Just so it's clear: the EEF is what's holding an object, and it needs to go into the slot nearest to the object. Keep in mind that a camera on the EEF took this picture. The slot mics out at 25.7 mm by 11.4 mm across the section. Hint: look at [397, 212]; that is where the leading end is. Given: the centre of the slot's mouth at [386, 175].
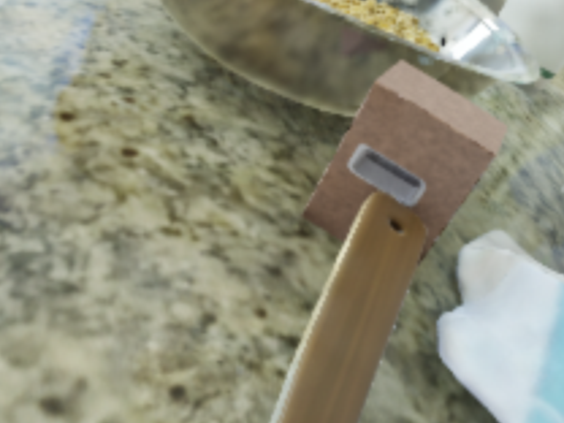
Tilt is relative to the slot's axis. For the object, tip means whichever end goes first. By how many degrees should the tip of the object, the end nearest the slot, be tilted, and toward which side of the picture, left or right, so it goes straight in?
4° to the right
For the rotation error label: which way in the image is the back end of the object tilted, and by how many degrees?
Right, 4°
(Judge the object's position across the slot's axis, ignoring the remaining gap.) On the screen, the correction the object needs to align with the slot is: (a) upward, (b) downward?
(a) upward
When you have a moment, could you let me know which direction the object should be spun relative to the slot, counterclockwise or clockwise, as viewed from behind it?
Counterclockwise
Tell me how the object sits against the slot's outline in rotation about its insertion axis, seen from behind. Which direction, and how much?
Clockwise, 9 degrees
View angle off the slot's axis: 24°
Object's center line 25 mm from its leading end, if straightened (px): [380, 238]
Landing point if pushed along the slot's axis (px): [402, 203]
